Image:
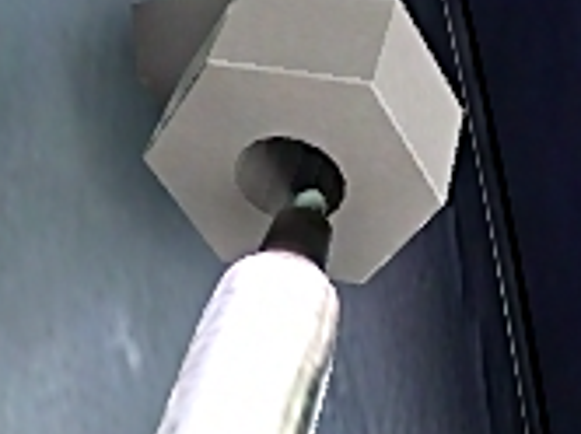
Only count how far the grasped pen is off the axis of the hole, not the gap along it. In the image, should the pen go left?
Yes
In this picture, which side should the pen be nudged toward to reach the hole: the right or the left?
It should be nudged toward the left.
